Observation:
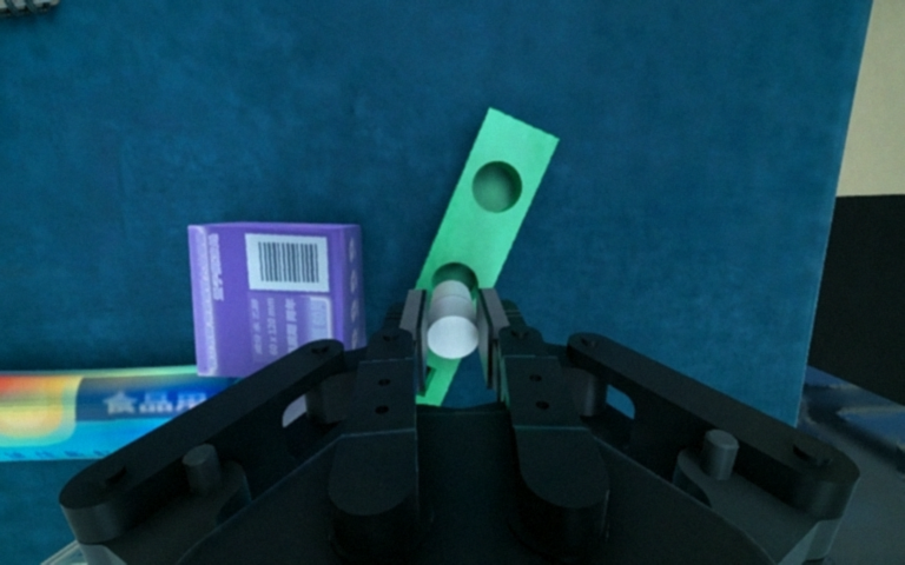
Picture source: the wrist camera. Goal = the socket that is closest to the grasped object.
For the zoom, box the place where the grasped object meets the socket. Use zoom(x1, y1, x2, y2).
zoom(360, 240, 490, 370)
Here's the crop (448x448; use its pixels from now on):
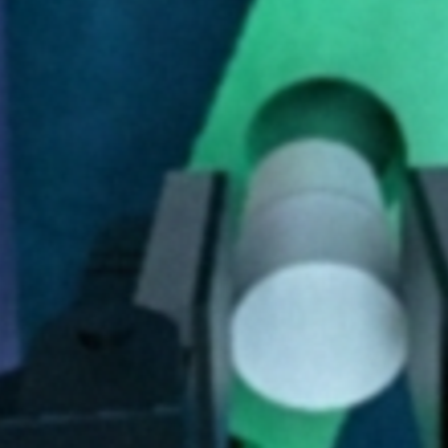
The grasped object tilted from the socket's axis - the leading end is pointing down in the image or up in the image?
Up
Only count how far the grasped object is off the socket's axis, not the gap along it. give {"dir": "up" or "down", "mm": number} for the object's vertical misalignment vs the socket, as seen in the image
{"dir": "down", "mm": 3.5}
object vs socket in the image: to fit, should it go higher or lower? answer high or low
high
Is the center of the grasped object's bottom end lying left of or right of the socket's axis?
Left
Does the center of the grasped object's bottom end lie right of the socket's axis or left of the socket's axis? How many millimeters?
Left, 1.6 mm
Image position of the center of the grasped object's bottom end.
(313, 194)
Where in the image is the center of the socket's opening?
(324, 159)
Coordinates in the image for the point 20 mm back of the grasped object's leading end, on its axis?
(317, 286)
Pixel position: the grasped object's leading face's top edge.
(313, 137)
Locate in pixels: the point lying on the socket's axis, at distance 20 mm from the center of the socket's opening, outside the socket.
(329, 192)
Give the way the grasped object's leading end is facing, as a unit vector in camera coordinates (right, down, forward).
[-0.02, -0.51, 0.86]
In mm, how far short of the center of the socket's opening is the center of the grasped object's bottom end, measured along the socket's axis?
Hard to tell from nearly end-on: roughly 0 to 8 mm. A side view would help.
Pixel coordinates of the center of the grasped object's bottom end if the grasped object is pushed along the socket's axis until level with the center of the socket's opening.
(312, 186)
